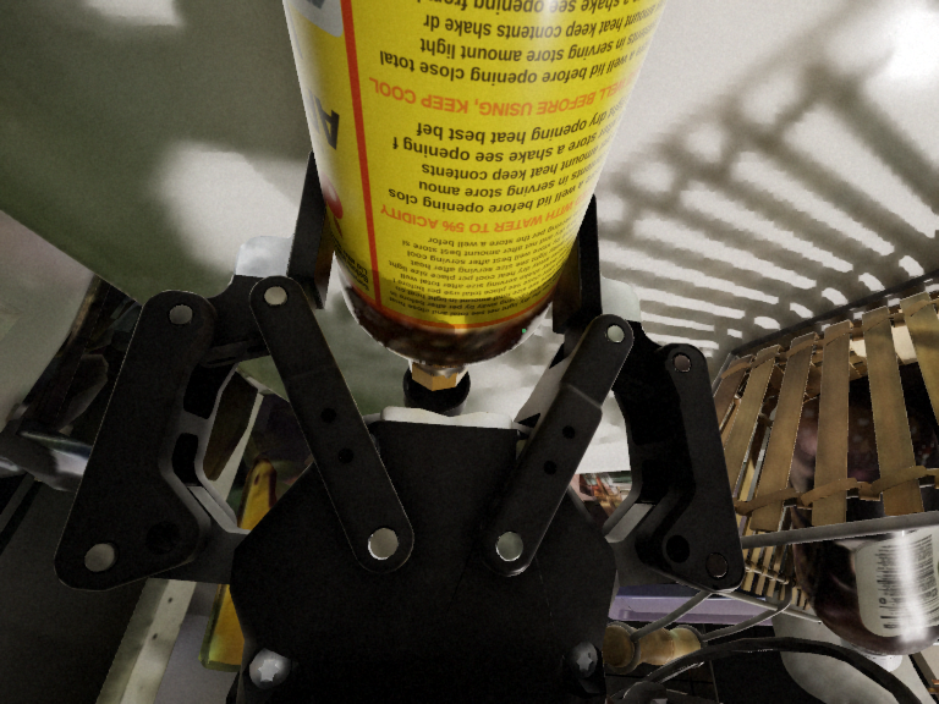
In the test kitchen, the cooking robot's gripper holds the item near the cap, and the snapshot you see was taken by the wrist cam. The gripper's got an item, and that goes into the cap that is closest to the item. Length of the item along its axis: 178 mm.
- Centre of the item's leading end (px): (437, 365)
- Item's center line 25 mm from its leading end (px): (440, 331)
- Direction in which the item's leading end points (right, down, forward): [-0.10, 0.54, 0.84]
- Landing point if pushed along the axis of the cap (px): (436, 378)

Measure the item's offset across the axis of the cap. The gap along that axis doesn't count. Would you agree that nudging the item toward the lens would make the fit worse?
No

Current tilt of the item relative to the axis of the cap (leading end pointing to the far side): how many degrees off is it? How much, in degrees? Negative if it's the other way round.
0

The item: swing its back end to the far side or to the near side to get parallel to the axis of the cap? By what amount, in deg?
0°
